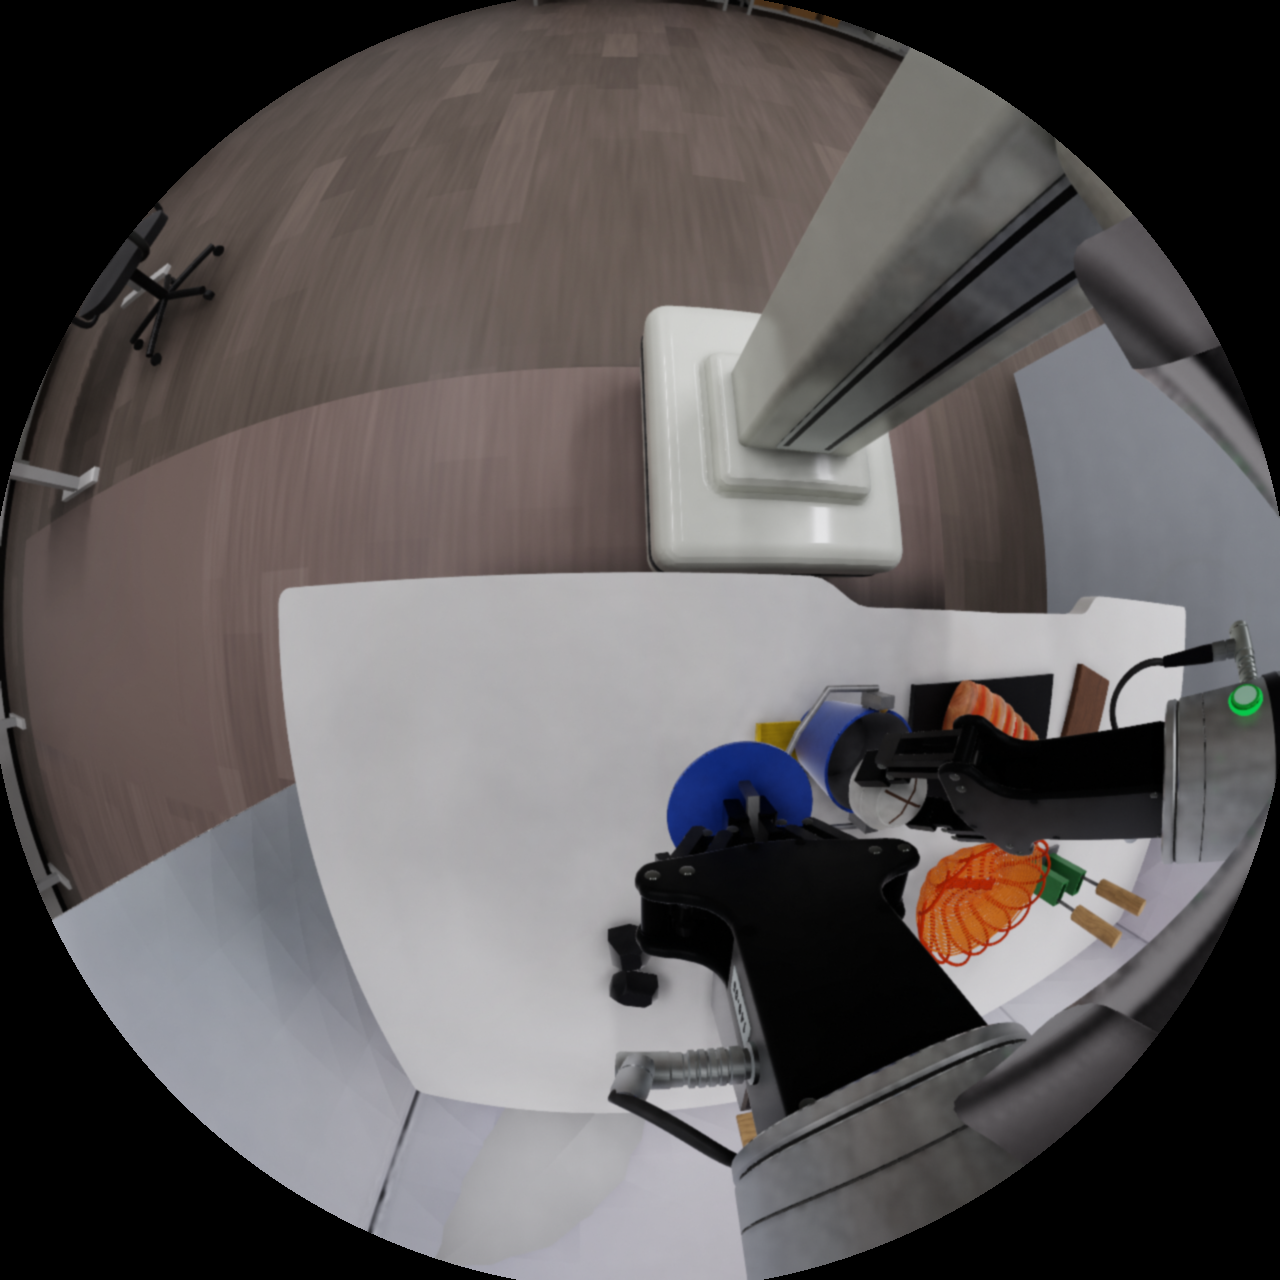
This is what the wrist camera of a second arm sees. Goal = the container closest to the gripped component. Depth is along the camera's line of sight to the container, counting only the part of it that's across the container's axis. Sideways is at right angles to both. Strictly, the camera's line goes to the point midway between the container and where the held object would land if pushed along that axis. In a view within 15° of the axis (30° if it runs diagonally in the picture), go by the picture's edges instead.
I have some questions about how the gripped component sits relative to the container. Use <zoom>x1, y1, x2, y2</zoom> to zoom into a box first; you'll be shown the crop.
<zoom>750, 650, 1000, 900</zoom>
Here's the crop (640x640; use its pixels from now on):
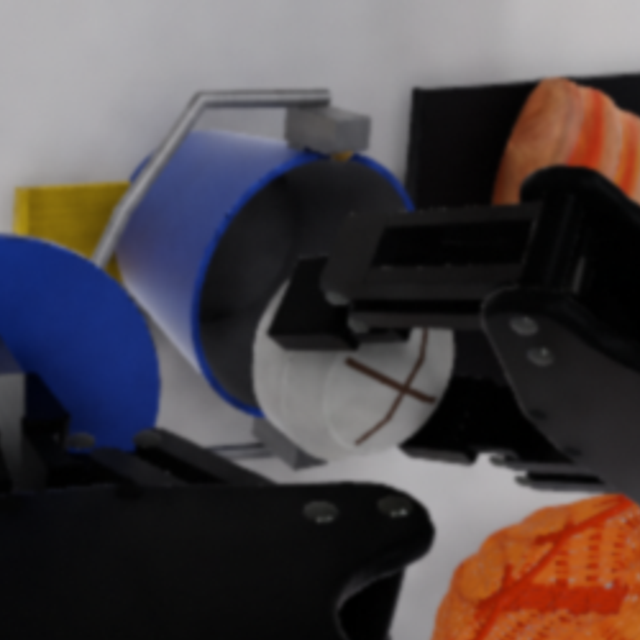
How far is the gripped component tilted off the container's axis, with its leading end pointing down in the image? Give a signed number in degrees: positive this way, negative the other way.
-1.2
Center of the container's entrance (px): x=313, y=289
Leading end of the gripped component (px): x=321, y=332
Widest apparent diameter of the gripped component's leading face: 167 px
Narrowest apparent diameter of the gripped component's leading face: 120 px
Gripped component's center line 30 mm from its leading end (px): x=393, y=382
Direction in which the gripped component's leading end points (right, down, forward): [-0.06, -0.07, 1.00]
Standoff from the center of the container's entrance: 9.6 mm
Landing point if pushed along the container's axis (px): x=299, y=319
